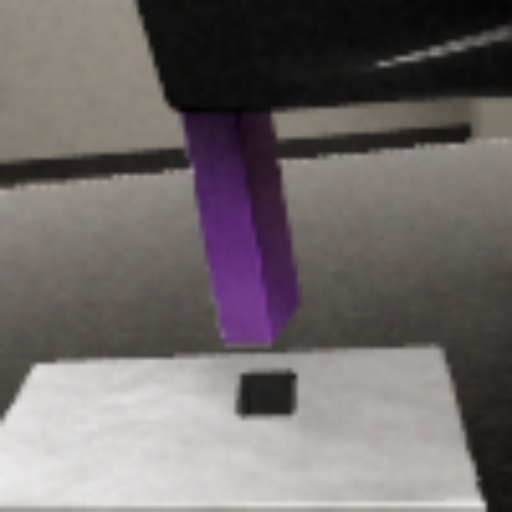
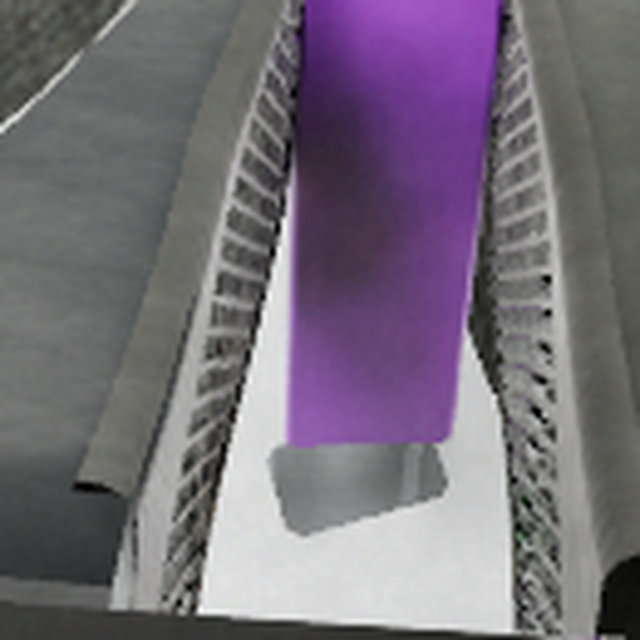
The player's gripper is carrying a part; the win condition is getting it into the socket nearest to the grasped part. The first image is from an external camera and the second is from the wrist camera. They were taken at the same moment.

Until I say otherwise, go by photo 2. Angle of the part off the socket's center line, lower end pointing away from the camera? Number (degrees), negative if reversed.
-5

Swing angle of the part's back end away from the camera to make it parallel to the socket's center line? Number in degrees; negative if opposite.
-5

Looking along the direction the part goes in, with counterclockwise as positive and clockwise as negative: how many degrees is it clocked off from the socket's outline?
-15°

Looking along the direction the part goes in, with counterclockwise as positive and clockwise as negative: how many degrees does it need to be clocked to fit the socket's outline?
15°
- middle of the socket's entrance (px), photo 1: [265, 393]
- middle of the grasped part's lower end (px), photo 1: [262, 326]
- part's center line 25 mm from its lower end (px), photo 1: [234, 157]
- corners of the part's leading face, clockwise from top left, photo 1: [251, 308], [303, 306], [275, 346], [220, 347]
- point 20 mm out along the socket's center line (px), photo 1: [255, 267]
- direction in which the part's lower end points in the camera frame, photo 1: [0.23, 0.90, 0.36]
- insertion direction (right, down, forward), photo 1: [0.16, 0.90, 0.41]
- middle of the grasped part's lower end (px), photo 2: [366, 408]
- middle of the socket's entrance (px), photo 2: [357, 471]
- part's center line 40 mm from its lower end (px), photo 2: [392, 69]
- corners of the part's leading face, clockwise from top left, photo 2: [281, 369], [447, 366], [454, 449], [282, 453]
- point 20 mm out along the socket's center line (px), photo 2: [368, 345]
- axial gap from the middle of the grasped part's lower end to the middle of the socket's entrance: 10.8 mm
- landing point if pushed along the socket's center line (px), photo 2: [360, 474]
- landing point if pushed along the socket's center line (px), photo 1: [268, 392]
